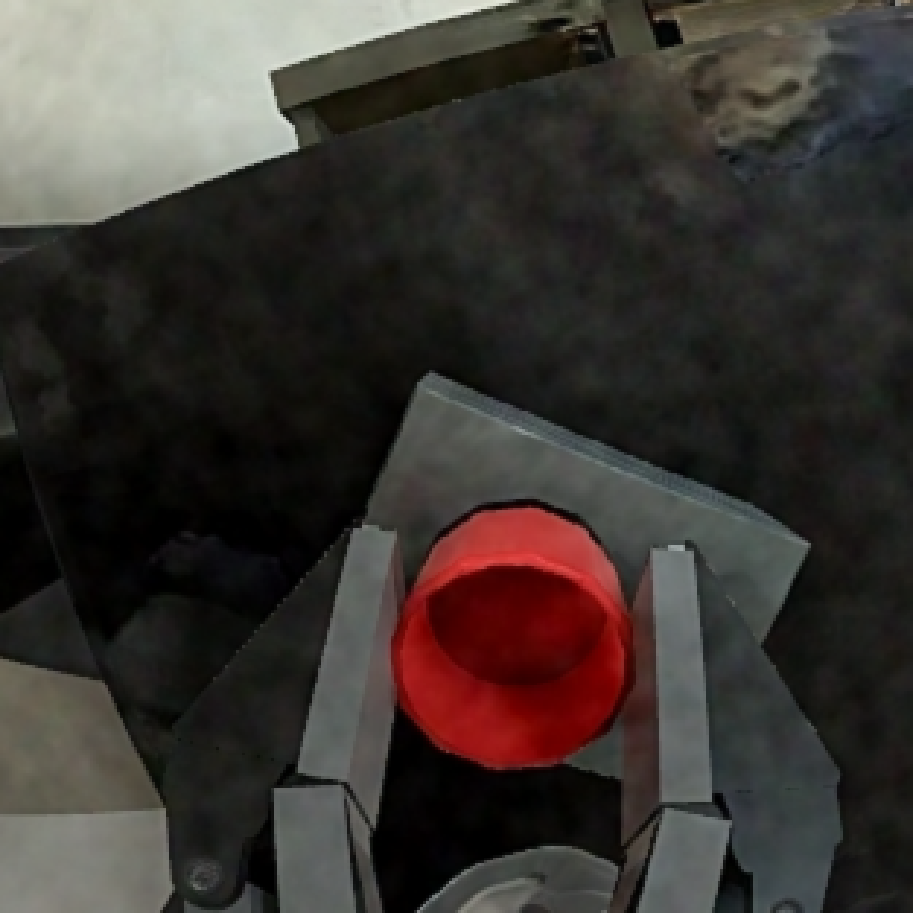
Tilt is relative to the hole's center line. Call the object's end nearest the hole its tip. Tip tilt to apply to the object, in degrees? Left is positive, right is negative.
+4°
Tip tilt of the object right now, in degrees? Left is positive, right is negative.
-4°
